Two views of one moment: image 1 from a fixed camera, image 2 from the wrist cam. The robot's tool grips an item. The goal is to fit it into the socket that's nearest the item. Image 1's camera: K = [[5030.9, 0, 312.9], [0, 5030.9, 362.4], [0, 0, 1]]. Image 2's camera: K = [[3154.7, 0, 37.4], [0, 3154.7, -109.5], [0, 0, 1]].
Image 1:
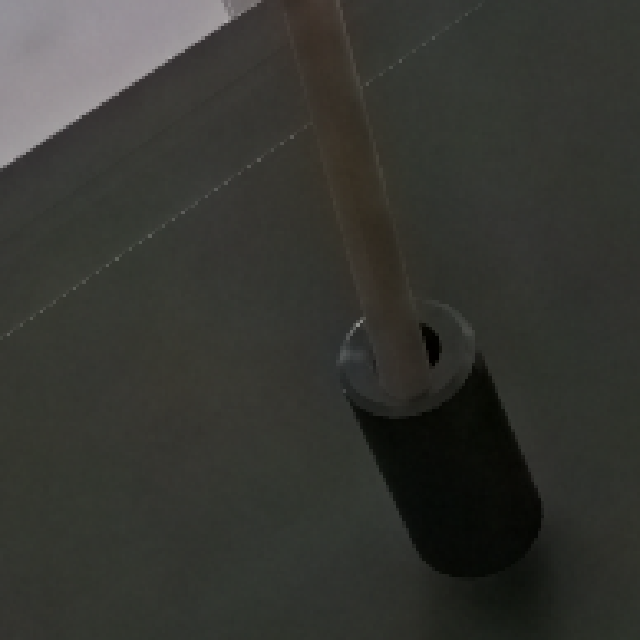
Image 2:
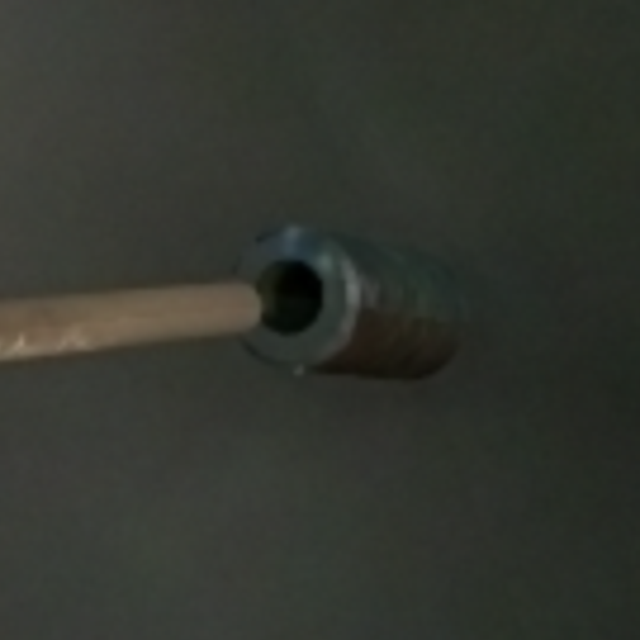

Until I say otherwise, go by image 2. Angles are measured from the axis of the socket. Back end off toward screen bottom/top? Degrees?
Toward screen bottom, 5°

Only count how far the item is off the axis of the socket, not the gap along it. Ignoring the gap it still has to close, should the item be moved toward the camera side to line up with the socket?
Yes

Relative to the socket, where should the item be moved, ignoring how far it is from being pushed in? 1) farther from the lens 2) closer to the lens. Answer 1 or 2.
2

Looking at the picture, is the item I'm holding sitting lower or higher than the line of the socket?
lower
